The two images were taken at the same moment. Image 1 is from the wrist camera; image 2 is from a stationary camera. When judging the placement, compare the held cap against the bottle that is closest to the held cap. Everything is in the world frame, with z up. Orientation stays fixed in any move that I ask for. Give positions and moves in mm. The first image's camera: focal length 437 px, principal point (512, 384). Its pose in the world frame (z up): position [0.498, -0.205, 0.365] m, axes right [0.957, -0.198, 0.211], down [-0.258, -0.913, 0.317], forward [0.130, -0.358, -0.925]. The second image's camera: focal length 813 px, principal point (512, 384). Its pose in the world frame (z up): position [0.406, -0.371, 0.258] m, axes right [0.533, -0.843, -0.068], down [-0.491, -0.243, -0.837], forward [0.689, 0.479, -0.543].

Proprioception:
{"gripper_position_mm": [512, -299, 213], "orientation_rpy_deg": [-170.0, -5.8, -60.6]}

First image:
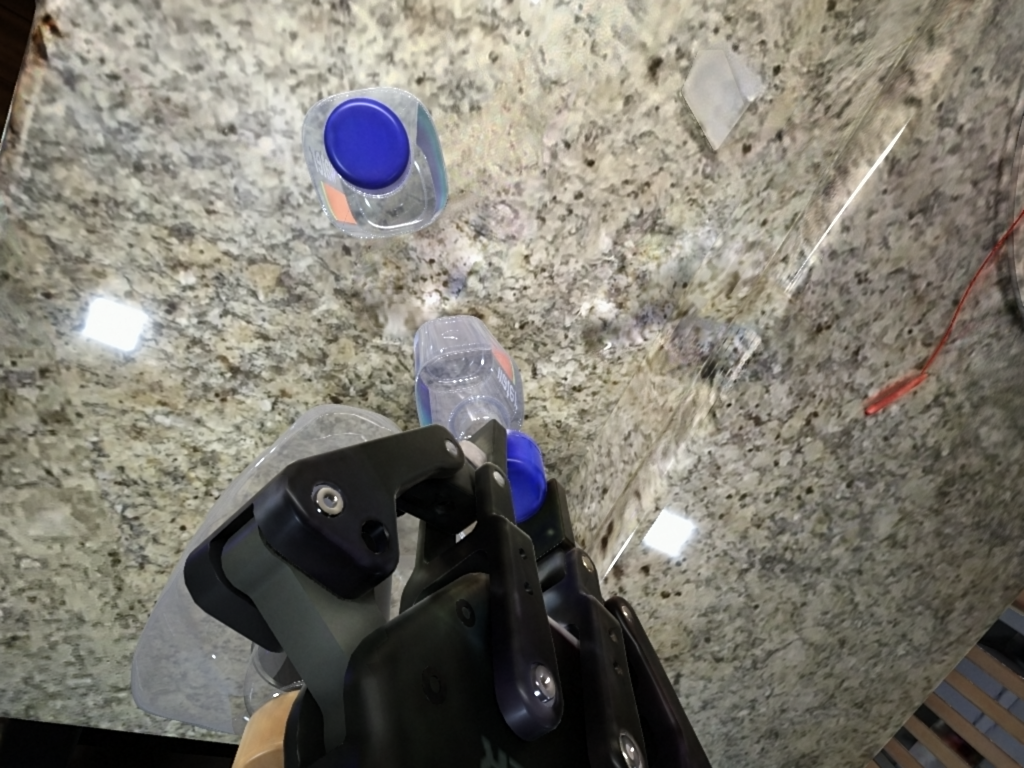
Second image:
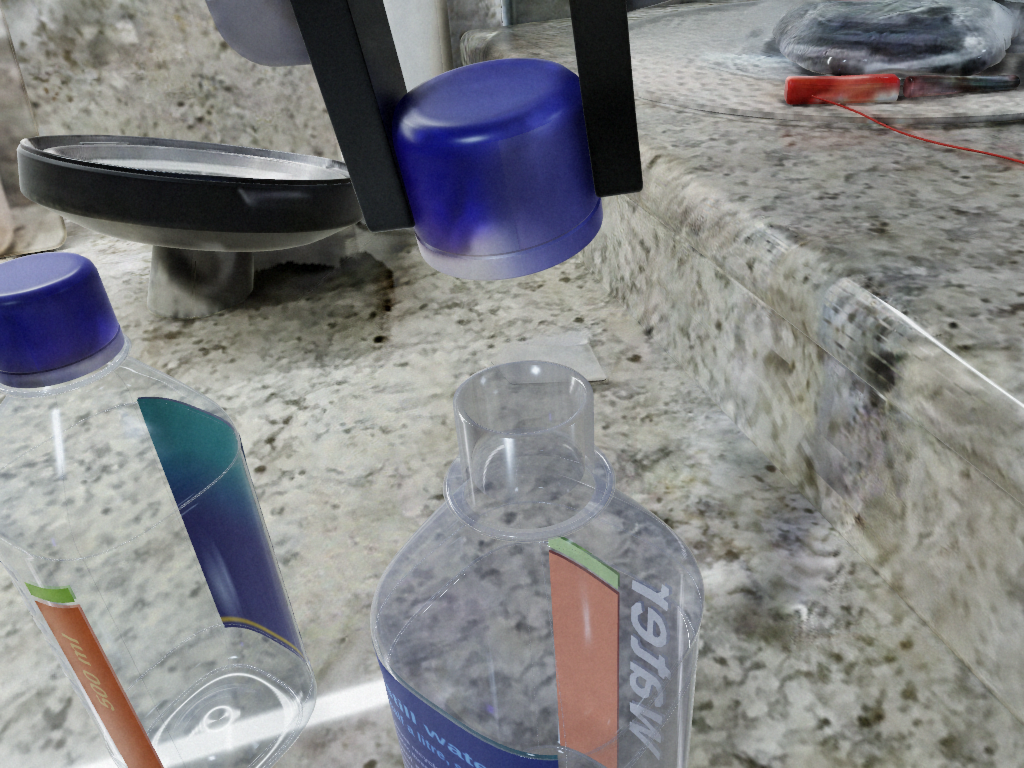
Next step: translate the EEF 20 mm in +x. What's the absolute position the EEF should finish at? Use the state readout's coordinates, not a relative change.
[532, -299, 213]
